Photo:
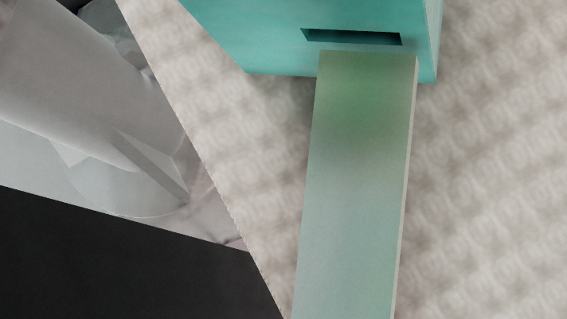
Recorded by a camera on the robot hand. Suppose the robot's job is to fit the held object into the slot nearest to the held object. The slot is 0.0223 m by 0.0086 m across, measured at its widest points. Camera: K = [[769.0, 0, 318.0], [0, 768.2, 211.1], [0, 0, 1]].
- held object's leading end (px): (369, 56)
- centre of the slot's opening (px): (351, 37)
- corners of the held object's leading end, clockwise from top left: (319, 49), (416, 53), (419, 64), (326, 60)
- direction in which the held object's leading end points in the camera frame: [0.11, -0.99, 0.10]
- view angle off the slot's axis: 71°
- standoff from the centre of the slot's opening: 4 mm
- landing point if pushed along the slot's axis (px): (371, 38)
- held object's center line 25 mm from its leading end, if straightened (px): (357, 166)
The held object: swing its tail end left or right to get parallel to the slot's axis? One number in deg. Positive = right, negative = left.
0
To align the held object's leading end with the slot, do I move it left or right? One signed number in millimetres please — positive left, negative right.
5
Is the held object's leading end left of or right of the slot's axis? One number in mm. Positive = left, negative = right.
-5
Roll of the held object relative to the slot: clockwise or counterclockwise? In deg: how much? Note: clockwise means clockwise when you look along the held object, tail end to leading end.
0°
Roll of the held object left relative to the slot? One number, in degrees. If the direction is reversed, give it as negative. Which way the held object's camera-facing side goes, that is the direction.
0
